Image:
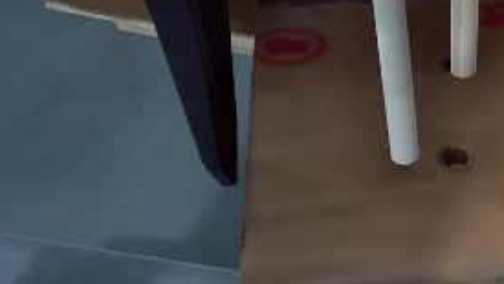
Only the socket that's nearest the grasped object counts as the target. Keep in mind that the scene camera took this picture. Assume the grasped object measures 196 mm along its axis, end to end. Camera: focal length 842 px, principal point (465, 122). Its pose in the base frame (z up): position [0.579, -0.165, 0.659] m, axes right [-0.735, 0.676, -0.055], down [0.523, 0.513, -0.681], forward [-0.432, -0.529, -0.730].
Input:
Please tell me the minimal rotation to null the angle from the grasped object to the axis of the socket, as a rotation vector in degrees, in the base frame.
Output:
[-6, 7, 0]
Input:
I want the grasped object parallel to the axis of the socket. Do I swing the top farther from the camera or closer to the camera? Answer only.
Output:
closer
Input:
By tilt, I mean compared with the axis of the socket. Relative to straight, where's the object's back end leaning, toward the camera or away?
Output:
It's leaning away from the camera.
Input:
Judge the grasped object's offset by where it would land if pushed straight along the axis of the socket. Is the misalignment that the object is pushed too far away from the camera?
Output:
No
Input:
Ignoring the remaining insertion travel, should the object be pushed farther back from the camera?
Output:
Yes.
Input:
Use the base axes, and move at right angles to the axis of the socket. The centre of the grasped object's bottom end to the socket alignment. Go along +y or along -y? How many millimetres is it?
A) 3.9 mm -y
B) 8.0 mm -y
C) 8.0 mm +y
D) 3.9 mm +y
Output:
D
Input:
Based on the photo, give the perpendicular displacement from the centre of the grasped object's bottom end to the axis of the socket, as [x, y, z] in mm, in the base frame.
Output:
[-7.6, 3.9, 0.0]
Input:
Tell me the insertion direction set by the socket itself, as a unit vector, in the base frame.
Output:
[0.00, 0.00, -1.00]
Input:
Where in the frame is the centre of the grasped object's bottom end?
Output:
(405, 158)
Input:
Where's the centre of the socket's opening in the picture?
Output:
(455, 158)
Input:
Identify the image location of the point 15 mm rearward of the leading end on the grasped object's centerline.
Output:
(397, 86)
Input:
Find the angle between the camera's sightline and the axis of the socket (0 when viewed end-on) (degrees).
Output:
41
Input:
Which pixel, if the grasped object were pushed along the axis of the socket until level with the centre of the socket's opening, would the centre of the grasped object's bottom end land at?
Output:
(407, 170)
